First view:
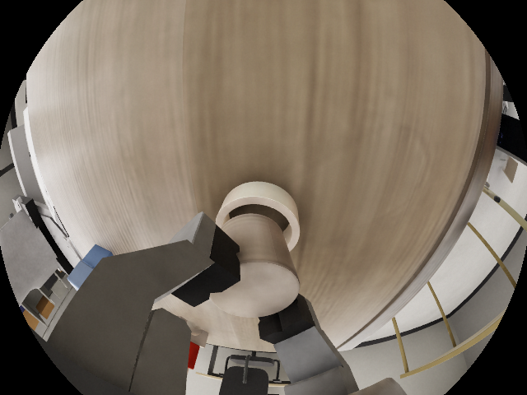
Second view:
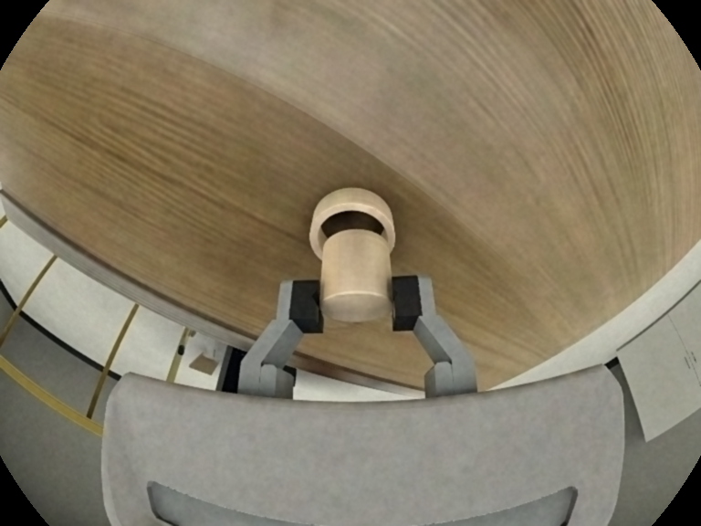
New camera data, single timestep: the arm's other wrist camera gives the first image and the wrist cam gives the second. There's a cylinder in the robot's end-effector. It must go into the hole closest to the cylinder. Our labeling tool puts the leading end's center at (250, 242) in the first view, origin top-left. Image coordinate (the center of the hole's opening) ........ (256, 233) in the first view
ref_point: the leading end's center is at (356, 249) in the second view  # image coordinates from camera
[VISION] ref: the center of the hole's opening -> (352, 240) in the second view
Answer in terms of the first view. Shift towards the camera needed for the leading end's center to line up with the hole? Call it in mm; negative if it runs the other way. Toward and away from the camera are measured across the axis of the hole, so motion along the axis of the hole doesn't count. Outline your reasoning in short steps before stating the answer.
The first view: leading end at (250, 242), hole at (256, 233)
The second view: leading end at (356, 249), hole at (352, 240)
Let g be the gap along the axis, d the offset away from the first view's camera, and s the offset to the right in the first view
s ≈ -1.9 mm
In the first view it looks 4.2 mm out along the axis: 0.67 g + 0.74 d + 0.01 s = 4.2
In the second view it looks 3.9 mm out along the axis: 0.63 g - 0.52 d + 0.58 s = 3.9
Solving: g = 7.2 mm, d = -0.9 mm
=> -0.9
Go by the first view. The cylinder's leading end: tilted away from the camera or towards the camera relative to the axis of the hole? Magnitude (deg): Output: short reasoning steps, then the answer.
If it were straight, the cylinder would be seen about 45° from end-on
It's seen about 36° from end-on
Its back end leans 45 - 36 = 9° towards the camera, so its leading end points away from the camera
=> Away, 9 degrees
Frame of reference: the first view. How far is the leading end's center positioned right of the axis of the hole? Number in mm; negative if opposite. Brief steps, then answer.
Leading end at (250, 242), hole at (256, 233)
Gap along the axis ≈ 7.2 mm
Pushed straight in, it lands at (252, 231)
Its miss has a component of 4.1 px left
Scale that way ≈ 2.15 px/mm
Offset = 4.1 / 2.15 = 1.9 mm
=> -1.9
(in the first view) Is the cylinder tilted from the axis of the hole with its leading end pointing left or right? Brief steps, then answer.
Leading end at (250, 242)
20 mm back along its center line: (252, 275)
If it were straight, that would be at (243, 280)
The difference has a component of 8.7 px right
At about 2.85 px/mm, that's 8.7 / 2.85 = 3.1 mm
Its back end leans asin(3.1 / 20) = 9° that way, so its leading end points left
=> Left
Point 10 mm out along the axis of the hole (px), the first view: (253, 249)
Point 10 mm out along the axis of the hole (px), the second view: (351, 254)
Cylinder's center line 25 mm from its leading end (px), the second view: (356, 300)
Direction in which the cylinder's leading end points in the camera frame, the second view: [0.00, -0.84, 0.54]
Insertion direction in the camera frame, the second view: [0.02, -0.69, 0.72]
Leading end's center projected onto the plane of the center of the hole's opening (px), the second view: (356, 239)
